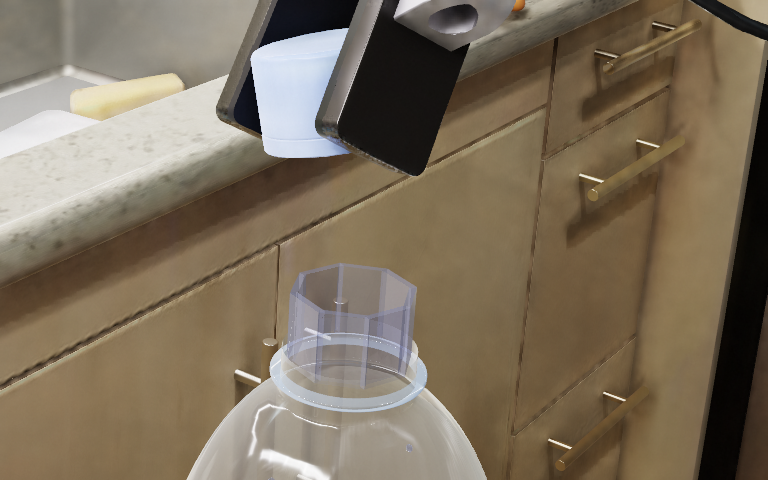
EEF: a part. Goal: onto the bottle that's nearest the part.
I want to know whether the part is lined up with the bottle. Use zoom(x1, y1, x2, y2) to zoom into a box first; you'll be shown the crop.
zoom(80, 0, 540, 460)
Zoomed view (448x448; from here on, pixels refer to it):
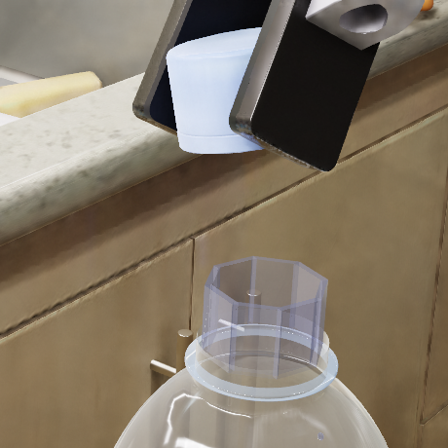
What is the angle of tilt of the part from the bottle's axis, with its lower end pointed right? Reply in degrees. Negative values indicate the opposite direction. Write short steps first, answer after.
Lower end at (257, 134)
10 mm back along its center line: (249, 83)
If it were straight, that would be at (260, 85)
The difference has a component of 11.4 px left
At about 5.28 px/mm, that's 11.4 / 5.28 = 2.2 mm
Its tail end leans asin(2.2 / 10) = 13° that way, so its lower end points right
Answer: 13
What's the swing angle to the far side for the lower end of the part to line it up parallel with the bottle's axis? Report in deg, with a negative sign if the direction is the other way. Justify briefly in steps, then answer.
Lower end at (257, 134)
10 mm back along its center line: (249, 83)
If it were straight, that would be at (260, 85)
The difference has a component of 2.5 px to the far side
At about 1.68 px/mm, that's 2.5 / 1.68 = 1.5 mm
Its tail end leans asin(1.5 / 10) = 9° that way, so its lower end points to the near side
Answer: 9
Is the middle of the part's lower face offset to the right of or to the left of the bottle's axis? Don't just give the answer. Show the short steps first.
Lower end at (257, 134), bottle at (266, 282)
Gap along the axis ≈ 28.7 mm
Pushed straight on, it lands at (248, 270)
Its miss has a component of 18.8 px left
Scale that way ≈ 5.07 px/mm
Offset = 18.8 / 5.07 = 3.7 mm
Answer: Left
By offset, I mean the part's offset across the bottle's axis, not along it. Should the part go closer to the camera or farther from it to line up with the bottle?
Closer
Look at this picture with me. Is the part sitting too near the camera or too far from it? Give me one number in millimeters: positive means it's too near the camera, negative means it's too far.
-5.0 mm
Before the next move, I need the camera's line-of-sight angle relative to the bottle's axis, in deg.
65
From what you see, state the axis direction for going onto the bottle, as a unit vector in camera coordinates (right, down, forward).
[-0.07, 0.91, 0.40]
